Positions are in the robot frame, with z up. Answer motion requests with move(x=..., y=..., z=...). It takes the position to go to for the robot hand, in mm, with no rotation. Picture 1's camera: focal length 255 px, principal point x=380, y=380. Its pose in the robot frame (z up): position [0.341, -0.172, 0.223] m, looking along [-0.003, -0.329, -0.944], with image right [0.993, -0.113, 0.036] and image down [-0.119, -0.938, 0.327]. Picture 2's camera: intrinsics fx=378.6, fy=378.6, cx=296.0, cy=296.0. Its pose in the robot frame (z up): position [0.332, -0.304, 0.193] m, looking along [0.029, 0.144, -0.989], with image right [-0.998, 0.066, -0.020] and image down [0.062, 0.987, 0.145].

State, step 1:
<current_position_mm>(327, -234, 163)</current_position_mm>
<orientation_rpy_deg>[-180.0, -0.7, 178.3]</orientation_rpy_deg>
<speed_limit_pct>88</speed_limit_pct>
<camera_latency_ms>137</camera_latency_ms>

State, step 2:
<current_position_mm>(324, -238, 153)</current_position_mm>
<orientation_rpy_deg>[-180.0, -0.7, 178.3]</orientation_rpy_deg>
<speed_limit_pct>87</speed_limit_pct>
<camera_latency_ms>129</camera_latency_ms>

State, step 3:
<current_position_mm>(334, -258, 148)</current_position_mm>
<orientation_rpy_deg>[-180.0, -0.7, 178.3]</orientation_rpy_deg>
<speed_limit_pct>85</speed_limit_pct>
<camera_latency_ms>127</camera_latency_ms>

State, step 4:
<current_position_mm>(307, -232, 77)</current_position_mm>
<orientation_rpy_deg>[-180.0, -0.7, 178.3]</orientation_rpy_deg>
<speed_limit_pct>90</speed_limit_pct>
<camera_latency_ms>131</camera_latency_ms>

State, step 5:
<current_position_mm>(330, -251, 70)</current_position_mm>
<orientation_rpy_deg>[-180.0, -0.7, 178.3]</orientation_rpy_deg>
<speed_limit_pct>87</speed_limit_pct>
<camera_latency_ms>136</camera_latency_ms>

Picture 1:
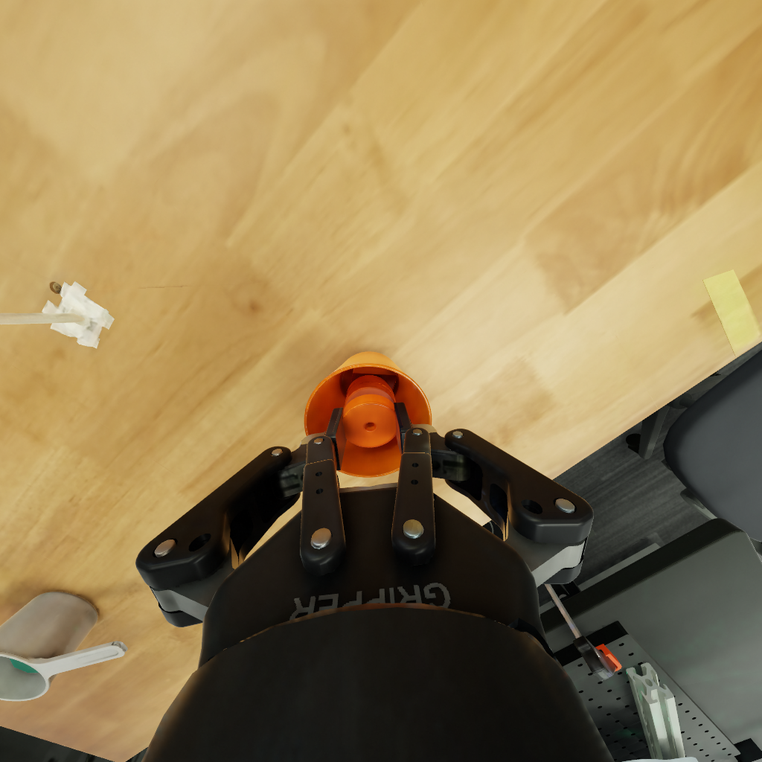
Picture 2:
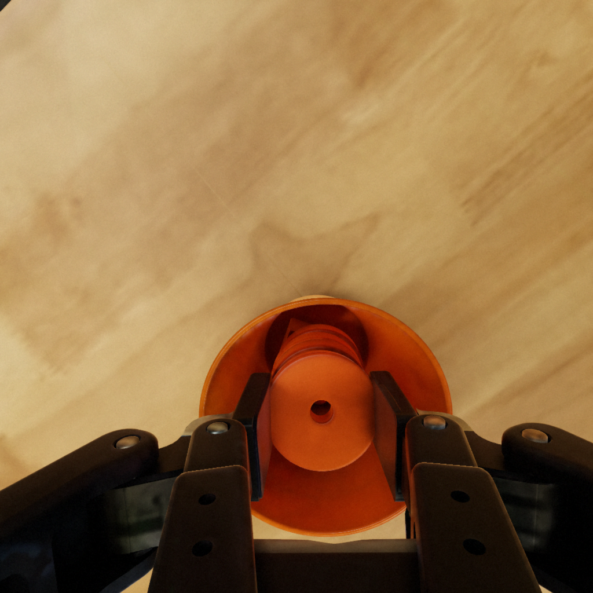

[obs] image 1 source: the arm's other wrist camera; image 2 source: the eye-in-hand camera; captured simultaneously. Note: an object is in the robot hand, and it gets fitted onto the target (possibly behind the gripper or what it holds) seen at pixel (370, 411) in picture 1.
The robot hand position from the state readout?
(330, -251, 70)

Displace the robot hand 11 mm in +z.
move(x=330, y=-251, z=81)

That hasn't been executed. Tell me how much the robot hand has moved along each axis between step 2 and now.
(6, -13, -83)
